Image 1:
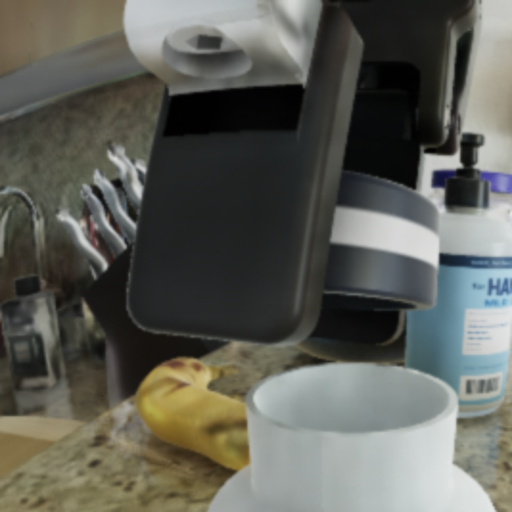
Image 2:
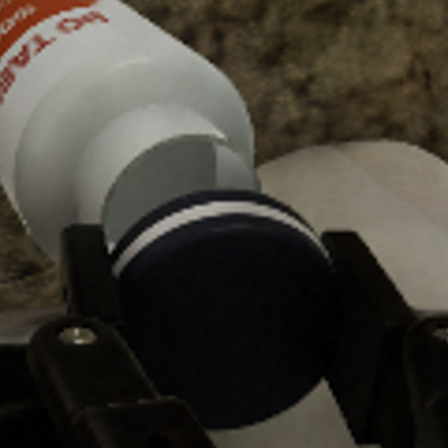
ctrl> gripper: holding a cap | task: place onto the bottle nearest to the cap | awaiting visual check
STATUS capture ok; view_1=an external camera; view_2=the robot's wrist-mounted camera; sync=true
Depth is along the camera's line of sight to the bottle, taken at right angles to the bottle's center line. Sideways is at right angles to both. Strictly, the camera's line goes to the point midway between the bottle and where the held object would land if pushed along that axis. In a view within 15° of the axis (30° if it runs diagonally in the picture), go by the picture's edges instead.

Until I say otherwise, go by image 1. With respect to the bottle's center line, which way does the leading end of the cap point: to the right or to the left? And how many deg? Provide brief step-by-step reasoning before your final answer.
Leading end at x=296, y=300
10 mm back along its center line: x=300, y=233
If it were straight, that would be at x=295, y=231
The difference has a component of 4.4 px to the right
At about 7.03 px/mm, that's 4.4 / 7.03 = 0.6 mm
Its tail end leans asin(0.6 / 10) = 3° that way, so its leading end points to the left
=> left, 3 deg
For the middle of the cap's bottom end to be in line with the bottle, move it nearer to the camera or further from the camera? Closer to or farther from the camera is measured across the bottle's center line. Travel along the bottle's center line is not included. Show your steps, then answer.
Image 1: leading end at x=296, y=300, bottle at x=352, y=393
Image 2: leading end at x=214, y=292, bottle at x=183, y=216
Let g be the gap along the axis, d the offset away from image 1's camera, and s the offset to the right in image 1
s ≈ -8.1 mm
In image 1 it looks 13.4 mm out along the axis: 0.94 g + 0.34 d + 0.02 s = 13.4
In image 2 it looks -4.9 mm across the axis (right is positive): -0.92 d + 0.4 s = -4.9
Solving: g = 13.8 mm, d = 1.8 mm
=> nearer
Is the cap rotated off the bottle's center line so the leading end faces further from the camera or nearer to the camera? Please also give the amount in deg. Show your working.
If it were straight, the cap would be seen about 80° from end-on
It's seen about 94° from end-on
Its tail end leans 94 - 80 = 14° further from the camera, so its leading end points nearer to the camera
=> nearer, 14 deg
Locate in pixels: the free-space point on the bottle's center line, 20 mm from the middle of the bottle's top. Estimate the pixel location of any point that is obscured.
x=353, y=258
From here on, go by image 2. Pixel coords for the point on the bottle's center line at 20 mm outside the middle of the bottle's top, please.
x=230, y=267
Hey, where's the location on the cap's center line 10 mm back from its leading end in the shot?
x=224, y=323
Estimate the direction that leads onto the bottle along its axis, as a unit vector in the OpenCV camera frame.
[-0.27, -0.25, 0.93]
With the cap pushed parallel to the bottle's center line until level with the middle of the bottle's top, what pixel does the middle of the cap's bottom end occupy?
x=184, y=256
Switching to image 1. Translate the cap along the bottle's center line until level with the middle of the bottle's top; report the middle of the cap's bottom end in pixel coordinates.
x=298, y=389
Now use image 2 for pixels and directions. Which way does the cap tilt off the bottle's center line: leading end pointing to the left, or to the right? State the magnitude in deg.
right, 12 deg
